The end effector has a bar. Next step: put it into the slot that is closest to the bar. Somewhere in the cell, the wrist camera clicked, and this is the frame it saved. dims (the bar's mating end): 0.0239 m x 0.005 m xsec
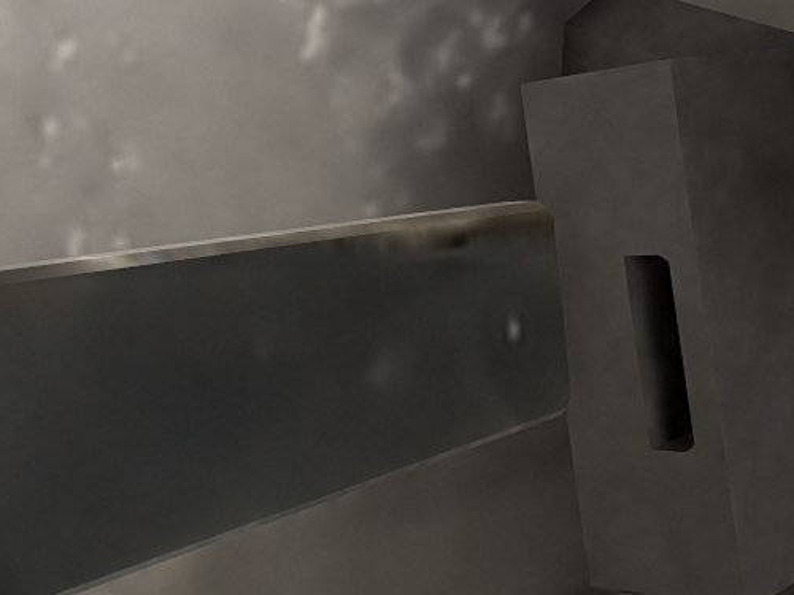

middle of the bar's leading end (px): (547, 303)
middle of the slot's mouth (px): (659, 353)
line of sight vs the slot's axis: 31°
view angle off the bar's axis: 34°
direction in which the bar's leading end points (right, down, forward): [0.75, -0.09, 0.65]
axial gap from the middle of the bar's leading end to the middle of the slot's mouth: 31.6 mm
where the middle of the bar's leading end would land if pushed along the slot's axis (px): (692, 263)
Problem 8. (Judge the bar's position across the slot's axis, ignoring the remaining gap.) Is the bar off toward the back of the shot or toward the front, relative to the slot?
Toward the front
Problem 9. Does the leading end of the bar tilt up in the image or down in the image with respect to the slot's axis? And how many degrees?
down, 1°
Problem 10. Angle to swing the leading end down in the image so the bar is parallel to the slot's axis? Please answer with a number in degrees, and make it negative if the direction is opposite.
-1
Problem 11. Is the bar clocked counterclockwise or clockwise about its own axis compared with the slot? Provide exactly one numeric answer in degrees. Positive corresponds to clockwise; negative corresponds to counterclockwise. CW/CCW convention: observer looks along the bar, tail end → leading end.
2
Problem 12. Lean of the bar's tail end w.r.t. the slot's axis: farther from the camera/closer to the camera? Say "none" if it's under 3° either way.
none
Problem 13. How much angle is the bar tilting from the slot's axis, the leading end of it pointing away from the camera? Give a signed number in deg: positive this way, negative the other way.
0
